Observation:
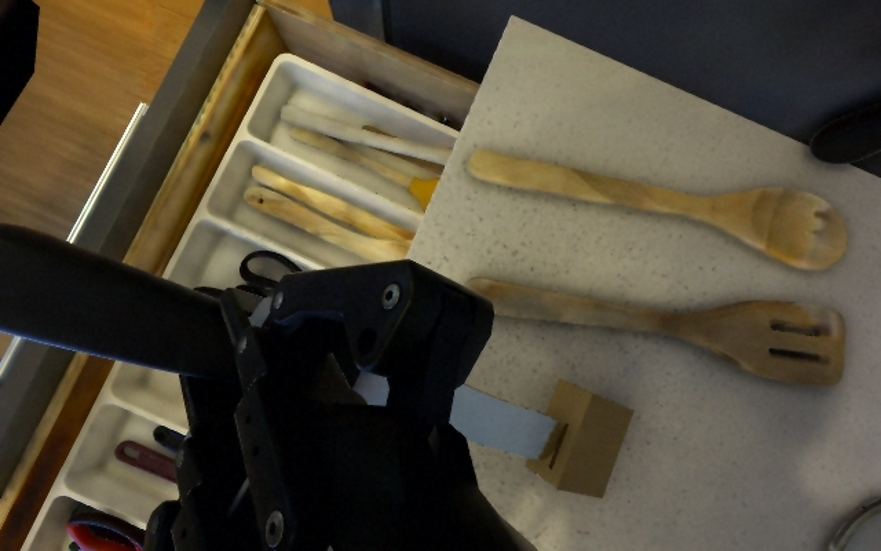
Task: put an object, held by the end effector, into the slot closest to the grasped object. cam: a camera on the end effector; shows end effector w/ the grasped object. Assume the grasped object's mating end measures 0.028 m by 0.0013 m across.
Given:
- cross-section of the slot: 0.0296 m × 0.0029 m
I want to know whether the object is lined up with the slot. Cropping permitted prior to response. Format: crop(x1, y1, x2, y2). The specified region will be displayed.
crop(420, 360, 580, 520)
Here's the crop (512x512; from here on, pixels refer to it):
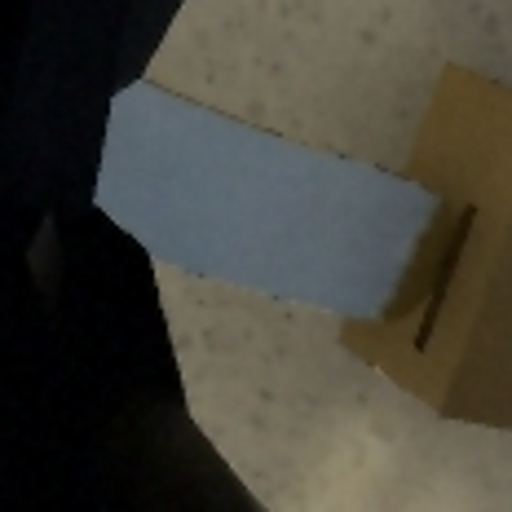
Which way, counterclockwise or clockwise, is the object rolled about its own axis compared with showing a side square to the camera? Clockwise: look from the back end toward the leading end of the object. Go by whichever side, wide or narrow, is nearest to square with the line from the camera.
clockwise
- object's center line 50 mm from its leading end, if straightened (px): (269, 215)
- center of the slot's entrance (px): (445, 276)
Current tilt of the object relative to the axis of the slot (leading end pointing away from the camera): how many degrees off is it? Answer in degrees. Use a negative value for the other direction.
0
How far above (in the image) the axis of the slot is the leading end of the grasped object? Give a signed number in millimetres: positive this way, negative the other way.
+1.7
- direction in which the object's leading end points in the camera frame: [0.76, 0.38, 0.52]
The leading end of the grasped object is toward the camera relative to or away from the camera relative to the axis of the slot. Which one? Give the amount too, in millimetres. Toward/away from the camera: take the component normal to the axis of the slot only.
away, 0.2 mm
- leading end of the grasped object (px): (445, 266)
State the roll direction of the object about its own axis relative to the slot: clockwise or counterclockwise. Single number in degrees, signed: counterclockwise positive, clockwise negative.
-3
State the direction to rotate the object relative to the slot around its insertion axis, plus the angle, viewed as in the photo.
counterclockwise, 3°
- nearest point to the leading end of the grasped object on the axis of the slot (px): (444, 276)
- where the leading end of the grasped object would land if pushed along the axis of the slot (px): (446, 267)
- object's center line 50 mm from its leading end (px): (267, 215)
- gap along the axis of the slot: 0.2 mm
